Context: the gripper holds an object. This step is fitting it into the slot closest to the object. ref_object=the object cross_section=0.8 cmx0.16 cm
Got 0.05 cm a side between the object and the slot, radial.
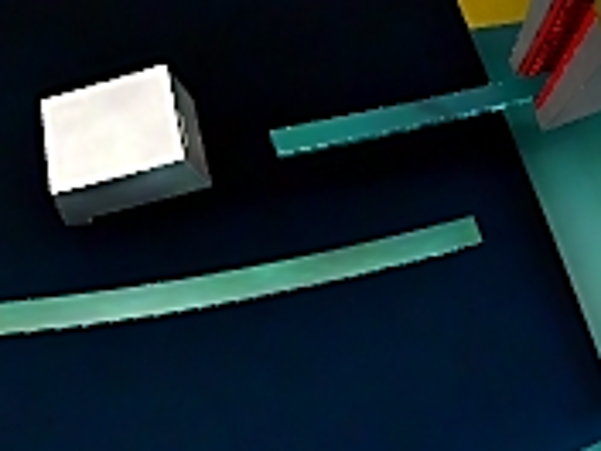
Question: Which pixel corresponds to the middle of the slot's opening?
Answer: (183, 129)
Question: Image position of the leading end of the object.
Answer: (274, 144)
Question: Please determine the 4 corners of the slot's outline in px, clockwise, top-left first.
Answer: (178, 110), (181, 114), (188, 148), (184, 144)
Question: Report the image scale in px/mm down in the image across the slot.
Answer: 4.3
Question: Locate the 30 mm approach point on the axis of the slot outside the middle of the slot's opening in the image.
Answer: (306, 92)
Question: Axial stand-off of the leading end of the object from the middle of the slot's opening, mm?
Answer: 18.8 mm
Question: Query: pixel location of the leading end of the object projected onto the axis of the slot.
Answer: (259, 107)
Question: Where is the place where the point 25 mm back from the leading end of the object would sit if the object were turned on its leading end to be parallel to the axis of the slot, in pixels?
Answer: (375, 112)
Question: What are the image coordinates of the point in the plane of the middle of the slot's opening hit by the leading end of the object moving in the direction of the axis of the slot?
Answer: (199, 165)
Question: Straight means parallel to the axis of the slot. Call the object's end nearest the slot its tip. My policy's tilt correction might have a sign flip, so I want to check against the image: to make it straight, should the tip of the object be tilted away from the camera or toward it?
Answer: The tip should be tilted away from the camera.
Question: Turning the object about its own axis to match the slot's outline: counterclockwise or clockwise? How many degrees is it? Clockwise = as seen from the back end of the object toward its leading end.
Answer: Can't tell exactly from this view: somewhere between 8.0° clockwise and 39.0° counterclockwise. A closer look or another angle would help.
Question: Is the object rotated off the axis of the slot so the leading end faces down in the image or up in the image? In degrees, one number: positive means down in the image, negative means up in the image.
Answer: -6.3
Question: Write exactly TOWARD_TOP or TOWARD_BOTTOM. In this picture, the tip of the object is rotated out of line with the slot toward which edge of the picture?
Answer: TOWARD_TOP
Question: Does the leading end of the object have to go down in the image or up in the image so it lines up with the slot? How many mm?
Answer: 9.3 mm up
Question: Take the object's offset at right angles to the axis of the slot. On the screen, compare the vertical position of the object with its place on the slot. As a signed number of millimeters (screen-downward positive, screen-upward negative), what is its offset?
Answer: +9.3 mm
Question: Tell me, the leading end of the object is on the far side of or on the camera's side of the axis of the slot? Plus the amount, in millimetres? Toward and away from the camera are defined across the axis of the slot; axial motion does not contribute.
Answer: Hard to tell from this view: probably between 1.0 mm to the far side and 17.0 mm to the far side. I'd look again from closer, or from another side.
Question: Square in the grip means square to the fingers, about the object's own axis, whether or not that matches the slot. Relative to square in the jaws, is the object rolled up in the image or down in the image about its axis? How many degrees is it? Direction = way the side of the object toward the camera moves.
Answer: Hard to tell from this view: probably between 53.0° up and 6.0° up. I'd look again from closer, or from another side.
